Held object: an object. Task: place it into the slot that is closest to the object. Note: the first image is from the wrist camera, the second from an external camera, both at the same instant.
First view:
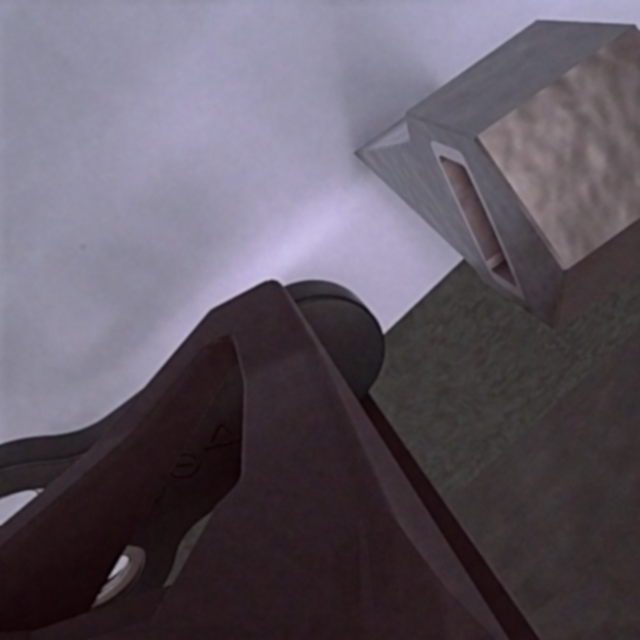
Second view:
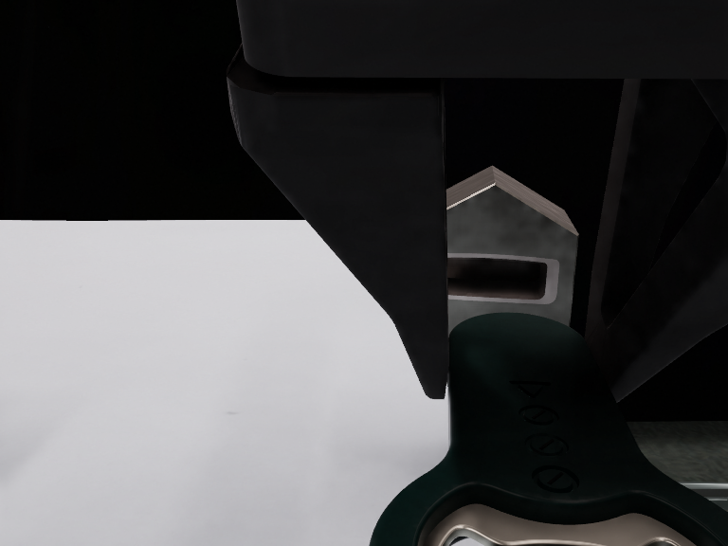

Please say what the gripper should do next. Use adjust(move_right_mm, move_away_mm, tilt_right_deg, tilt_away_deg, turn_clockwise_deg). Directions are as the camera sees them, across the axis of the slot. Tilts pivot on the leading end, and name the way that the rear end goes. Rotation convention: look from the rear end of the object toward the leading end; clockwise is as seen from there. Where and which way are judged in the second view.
adjust(-3.4, -4.6, -2, -2, 1)

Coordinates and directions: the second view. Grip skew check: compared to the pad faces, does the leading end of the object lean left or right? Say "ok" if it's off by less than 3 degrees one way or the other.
ok
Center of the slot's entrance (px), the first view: (479, 223)
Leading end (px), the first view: (369, 309)
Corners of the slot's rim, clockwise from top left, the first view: (436, 153), (466, 166), (520, 289), (489, 270)
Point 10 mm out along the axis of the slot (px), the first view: (432, 256)
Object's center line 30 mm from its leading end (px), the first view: (235, 407)
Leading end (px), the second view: (510, 330)
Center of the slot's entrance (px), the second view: (489, 278)
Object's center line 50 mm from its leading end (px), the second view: (541, 473)
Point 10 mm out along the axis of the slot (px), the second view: (490, 291)
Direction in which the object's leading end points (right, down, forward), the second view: [0.11, -0.32, 0.94]
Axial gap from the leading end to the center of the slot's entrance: 23.6 mm
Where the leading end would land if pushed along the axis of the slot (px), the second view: (505, 294)
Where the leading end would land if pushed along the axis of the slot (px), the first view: (475, 234)

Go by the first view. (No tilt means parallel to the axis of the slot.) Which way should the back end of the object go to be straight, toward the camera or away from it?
Toward the camera, by 3°.

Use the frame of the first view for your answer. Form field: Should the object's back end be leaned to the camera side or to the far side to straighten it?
The back end should be leaned 3° to the camera side.

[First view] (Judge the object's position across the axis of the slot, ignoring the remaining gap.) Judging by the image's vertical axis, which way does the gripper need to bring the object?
Up

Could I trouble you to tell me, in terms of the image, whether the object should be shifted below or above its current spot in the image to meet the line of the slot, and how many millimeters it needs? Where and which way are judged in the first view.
Above, 1.2 mm
